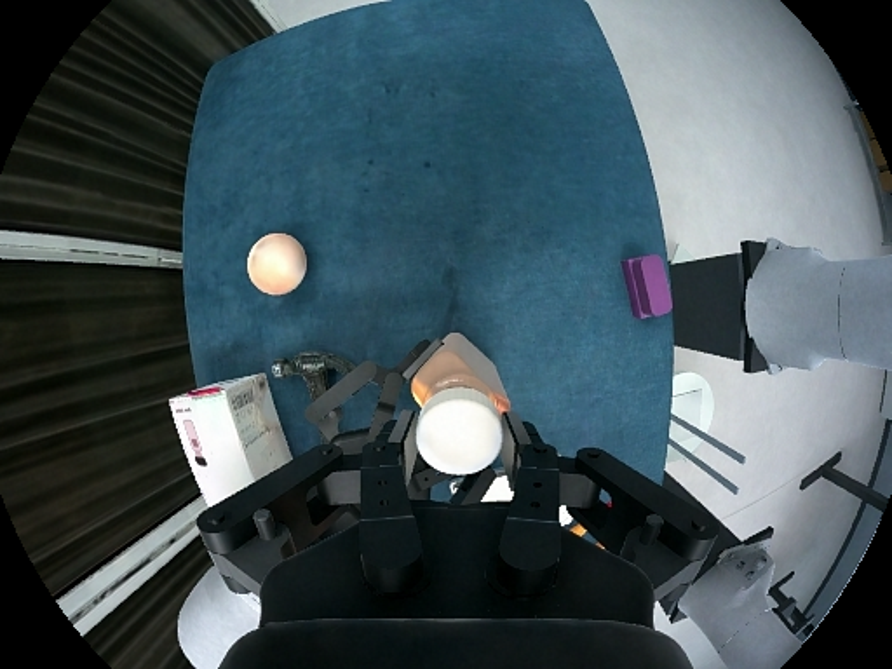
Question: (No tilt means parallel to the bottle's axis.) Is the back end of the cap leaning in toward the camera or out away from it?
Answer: away
